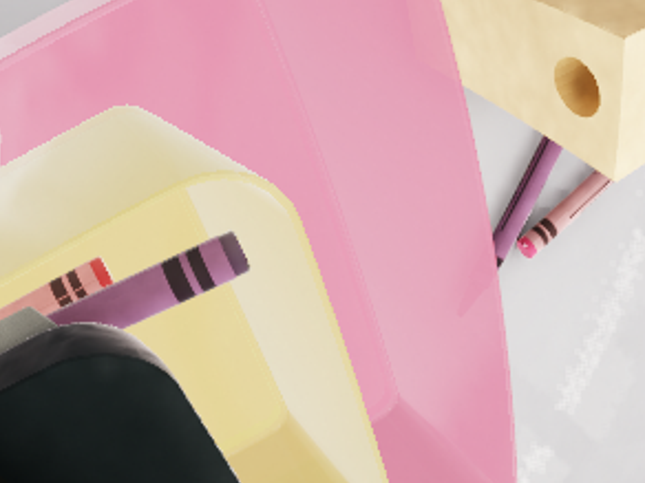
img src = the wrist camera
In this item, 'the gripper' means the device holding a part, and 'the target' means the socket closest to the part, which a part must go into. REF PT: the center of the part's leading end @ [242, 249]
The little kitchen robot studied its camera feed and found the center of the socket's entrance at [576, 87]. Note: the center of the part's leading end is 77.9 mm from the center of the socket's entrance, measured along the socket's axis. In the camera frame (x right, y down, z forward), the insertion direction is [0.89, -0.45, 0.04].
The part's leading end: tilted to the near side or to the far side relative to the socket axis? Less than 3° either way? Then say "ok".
Near side
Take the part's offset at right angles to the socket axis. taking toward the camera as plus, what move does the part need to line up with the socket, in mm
+3.8 mm
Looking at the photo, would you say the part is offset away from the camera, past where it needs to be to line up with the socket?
Yes
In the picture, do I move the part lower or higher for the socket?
Move it lower in the picture.
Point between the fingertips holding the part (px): [32, 337]
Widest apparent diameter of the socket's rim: 65 px
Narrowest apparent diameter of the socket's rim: 39 px
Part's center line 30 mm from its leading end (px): [90, 318]
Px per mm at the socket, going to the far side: 2.9
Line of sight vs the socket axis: 50°
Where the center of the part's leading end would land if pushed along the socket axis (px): [562, 83]
